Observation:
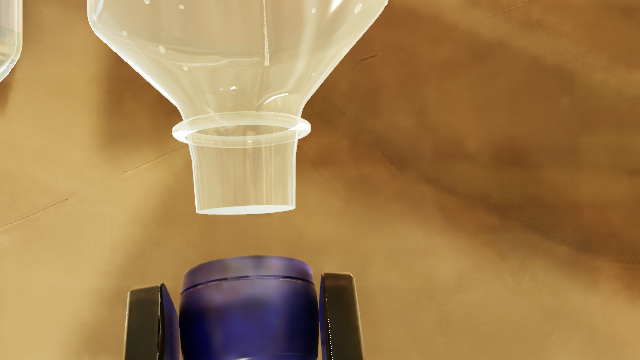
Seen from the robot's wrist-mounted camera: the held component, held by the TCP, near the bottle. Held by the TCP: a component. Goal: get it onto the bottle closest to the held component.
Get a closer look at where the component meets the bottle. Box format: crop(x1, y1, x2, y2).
crop(170, 110, 420, 360)
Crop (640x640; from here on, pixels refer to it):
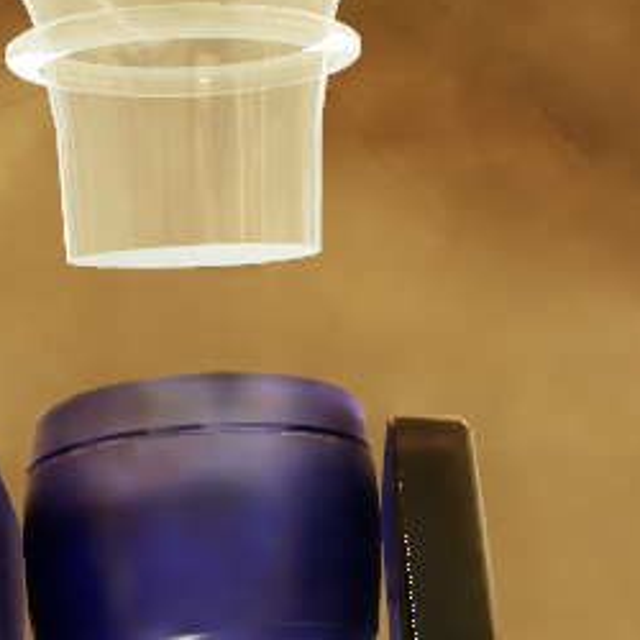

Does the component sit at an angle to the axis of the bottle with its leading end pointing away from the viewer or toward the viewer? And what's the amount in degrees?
16 degrees away
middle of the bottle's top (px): [196, 257]
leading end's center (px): [199, 417]
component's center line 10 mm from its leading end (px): [204, 528]
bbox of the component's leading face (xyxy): [30, 369, 364, 457]
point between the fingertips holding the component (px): [201, 467]
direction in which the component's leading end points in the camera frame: [-0.09, -0.92, 0.39]
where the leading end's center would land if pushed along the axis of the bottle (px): [192, 259]
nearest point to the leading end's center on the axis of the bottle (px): [203, 417]
